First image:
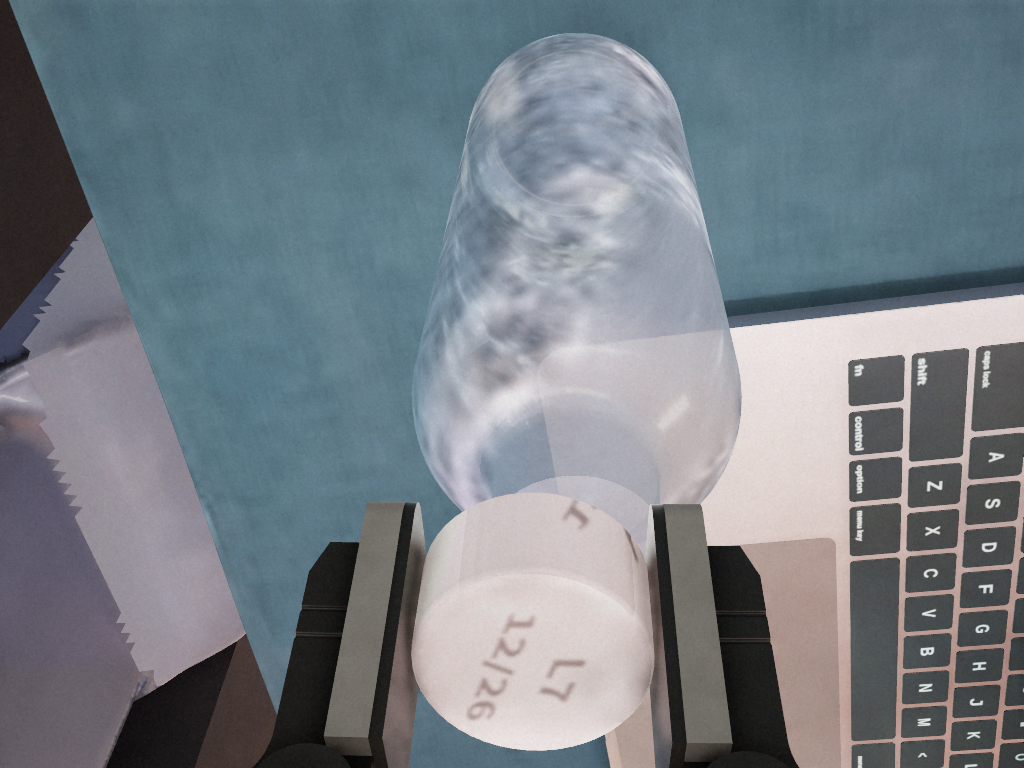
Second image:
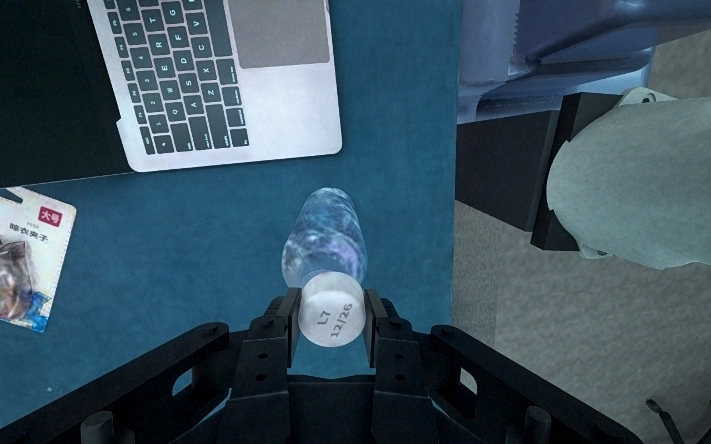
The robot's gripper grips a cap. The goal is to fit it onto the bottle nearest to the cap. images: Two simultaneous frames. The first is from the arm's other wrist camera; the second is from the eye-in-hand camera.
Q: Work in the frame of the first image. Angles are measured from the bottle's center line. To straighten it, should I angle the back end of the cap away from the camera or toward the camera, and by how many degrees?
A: Away from the camera, 4 degrees
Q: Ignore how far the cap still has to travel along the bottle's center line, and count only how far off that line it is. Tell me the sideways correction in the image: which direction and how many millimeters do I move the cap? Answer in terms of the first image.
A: Right, 5.6 mm
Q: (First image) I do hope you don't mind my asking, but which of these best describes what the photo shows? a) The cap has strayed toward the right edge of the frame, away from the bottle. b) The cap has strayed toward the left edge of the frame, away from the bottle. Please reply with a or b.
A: b
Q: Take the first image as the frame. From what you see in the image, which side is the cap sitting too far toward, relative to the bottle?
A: The left
